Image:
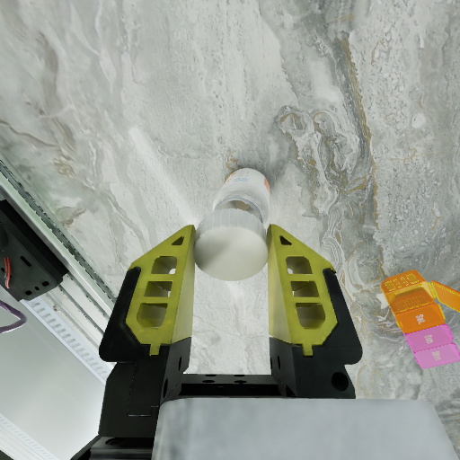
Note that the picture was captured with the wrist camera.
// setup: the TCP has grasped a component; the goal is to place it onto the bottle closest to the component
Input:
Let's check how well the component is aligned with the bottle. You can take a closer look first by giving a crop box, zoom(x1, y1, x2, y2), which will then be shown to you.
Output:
zoom(150, 160, 290, 300)
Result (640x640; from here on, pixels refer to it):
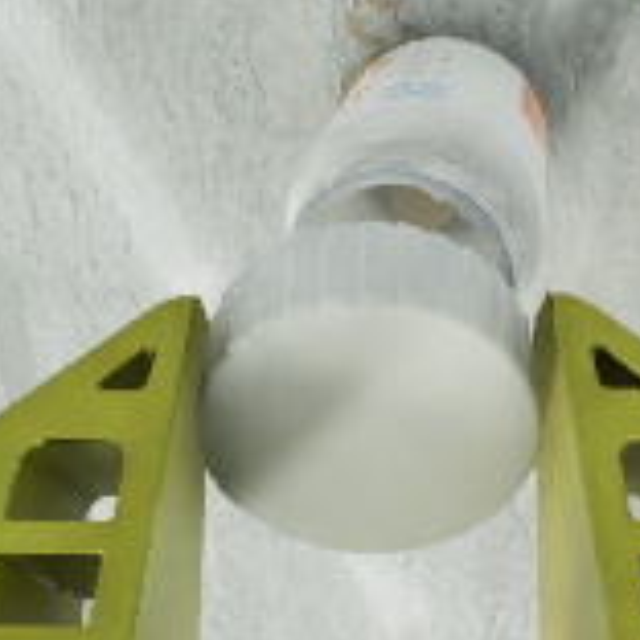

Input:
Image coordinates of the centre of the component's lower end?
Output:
[369, 358]

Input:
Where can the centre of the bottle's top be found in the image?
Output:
[396, 283]

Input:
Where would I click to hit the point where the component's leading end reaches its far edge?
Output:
[328, 471]

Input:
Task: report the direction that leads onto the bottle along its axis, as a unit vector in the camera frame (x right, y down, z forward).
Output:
[0.15, -0.42, 0.89]

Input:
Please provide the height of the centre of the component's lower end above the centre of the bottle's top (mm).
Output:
28.7 mm

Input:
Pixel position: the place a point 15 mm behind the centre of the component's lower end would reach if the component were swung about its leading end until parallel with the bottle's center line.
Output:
[350, 417]

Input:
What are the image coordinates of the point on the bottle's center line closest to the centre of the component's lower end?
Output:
[367, 371]

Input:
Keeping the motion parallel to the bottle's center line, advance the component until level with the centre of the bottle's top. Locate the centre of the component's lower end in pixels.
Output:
[398, 272]

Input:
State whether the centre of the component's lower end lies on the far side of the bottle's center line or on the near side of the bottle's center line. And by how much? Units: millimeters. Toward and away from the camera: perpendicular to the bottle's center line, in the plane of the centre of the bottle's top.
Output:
Near side, 1.9 mm

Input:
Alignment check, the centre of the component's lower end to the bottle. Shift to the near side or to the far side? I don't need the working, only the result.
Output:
Far side

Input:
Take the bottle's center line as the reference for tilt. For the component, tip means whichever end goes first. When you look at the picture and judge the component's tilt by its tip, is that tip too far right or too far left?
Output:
The tip is too far left.

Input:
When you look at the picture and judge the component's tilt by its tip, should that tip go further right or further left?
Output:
The tip should go further right.

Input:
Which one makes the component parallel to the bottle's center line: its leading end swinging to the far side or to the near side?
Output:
Far side

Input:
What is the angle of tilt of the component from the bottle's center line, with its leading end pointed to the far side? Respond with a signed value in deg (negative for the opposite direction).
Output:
-9.0

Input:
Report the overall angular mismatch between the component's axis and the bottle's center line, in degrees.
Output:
14.2 deg
